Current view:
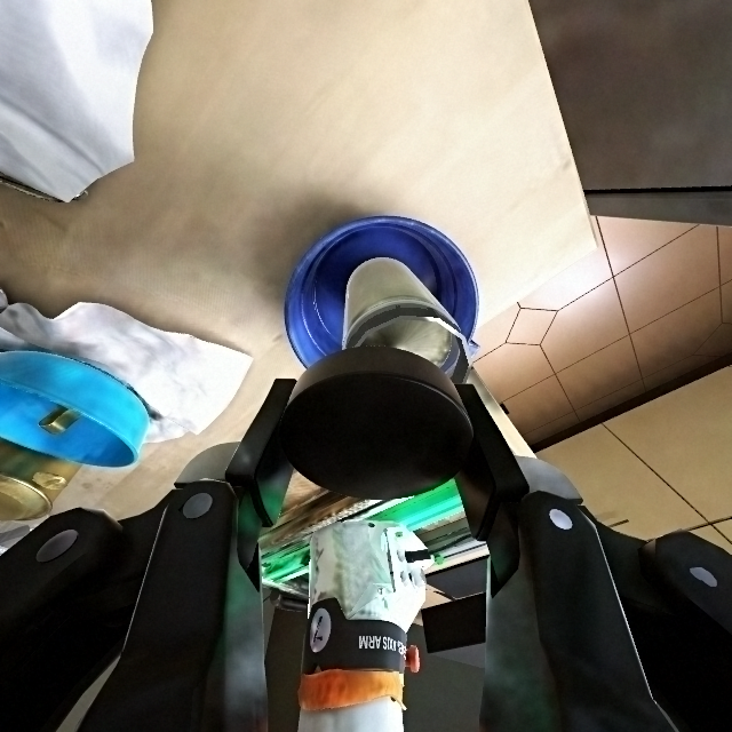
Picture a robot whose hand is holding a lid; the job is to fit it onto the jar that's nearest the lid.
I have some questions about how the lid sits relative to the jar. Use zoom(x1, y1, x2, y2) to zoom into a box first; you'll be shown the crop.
zoom(200, 220, 580, 600)
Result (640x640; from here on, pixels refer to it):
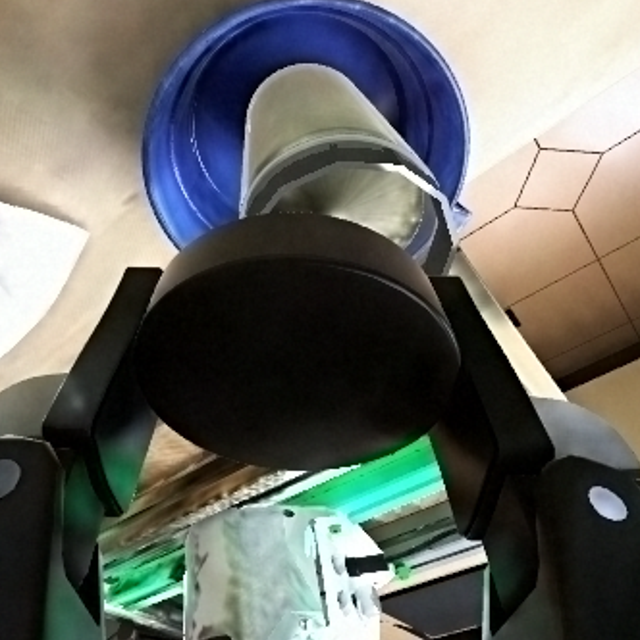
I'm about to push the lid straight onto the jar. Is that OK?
No. Swing the lid's back end 3 degrees right, pivoting on its leading end. Shift the lid 1.33 cm right and 0.11 cm toward the camera. Then push it straight on.
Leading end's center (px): (294, 330)
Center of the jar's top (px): (350, 260)
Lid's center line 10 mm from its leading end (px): (294, 373)
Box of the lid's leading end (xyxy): [152, 209, 437, 416]
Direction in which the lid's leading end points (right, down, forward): [0.02, -0.55, 0.84]
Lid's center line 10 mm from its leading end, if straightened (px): (297, 373)
